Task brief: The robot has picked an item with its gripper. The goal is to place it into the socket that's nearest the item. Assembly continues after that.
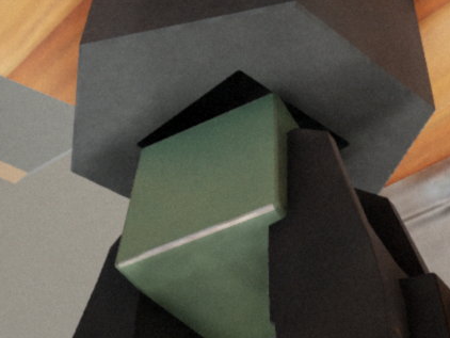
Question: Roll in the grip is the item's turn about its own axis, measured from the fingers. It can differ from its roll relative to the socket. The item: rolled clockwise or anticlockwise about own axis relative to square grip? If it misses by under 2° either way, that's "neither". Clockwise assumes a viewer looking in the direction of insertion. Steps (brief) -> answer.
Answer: Across its leading end, its midline runs from (181, 195) to (311, 143)
Square in the fingers, that would run from (188, 202) to (306, 136)
So it's rolled about 8° clockwise
Answer: clockwise

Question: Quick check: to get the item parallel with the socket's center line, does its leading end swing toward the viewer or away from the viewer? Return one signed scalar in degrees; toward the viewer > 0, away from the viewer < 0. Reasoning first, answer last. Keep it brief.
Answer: If it were straight, the item would be seen about 55° from end-on
It's seen about 43° from end-on
Its tail end leans 55 - 43 = 12° toward the viewer, so its leading end points away from the viewer
Answer: +12

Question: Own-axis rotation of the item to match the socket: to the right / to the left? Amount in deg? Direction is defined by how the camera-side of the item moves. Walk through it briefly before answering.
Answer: Across its leading end, its midline runs from (181, 195) to (311, 143)
Matched to the socket, that would run from (196, 208) to (298, 129)
So it's rolled about 18° to the right
Answer: left, 18°

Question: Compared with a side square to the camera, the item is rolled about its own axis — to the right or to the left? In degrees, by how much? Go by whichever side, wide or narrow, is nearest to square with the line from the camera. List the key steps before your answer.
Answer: Across its leading end, its midline runs from (181, 195) to (311, 143)
Square to the camera, that would run from (170, 168) to (319, 172)
So it's rolled about 31° to the left
Answer: left, 31°

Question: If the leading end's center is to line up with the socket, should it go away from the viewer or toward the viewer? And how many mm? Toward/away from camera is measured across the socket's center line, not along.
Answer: toward, 2.5 mm

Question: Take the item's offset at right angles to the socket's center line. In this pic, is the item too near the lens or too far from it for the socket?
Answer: Too far

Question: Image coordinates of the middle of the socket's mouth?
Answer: (243, 144)

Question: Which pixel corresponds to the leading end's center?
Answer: (245, 170)

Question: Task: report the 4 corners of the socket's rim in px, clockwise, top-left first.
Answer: (135, 144), (238, 69), (351, 143), (247, 203)

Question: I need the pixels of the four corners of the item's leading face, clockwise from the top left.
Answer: (140, 147), (276, 89), (343, 191), (218, 238)

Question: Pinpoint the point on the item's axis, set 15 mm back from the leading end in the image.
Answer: (242, 228)

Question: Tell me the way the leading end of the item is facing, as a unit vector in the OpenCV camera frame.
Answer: [-0.02, -0.58, 0.81]

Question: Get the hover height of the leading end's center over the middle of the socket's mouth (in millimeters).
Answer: 4.5 mm

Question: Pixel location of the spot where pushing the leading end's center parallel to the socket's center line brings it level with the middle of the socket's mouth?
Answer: (245, 152)

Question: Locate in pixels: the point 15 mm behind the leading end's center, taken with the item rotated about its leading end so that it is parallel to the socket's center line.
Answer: (242, 238)
